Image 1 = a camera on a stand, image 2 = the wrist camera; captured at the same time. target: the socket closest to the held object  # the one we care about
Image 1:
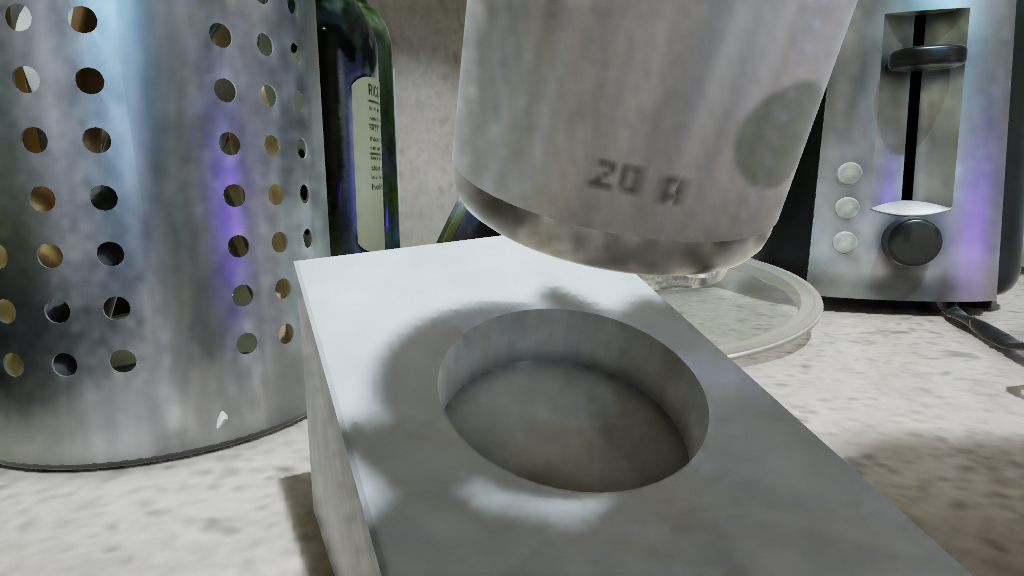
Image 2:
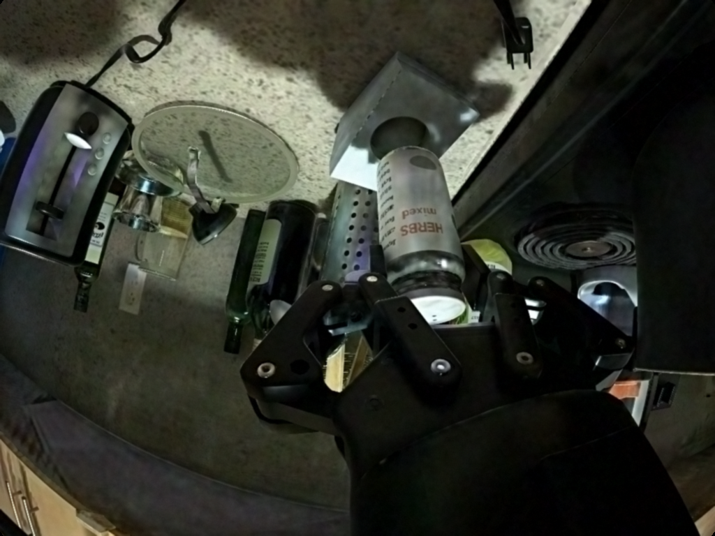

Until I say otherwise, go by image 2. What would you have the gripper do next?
Swing the held object's rear end 5 degrees to the right, pivoting on its leading end. Then slide it straight in.
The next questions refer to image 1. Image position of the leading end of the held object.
(603, 214)
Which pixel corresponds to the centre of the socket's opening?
(572, 383)
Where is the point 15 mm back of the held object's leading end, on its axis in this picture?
(626, 111)
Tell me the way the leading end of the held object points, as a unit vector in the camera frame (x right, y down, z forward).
[-0.14, 0.88, 0.46]
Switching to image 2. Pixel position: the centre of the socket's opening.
(400, 141)
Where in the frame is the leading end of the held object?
(408, 169)
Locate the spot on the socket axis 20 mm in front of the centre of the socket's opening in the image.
(405, 157)
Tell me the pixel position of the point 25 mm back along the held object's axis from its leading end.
(412, 195)
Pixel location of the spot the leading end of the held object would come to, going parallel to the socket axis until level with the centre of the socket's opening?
(400, 141)
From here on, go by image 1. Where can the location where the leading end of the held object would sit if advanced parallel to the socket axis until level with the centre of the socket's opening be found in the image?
(573, 383)
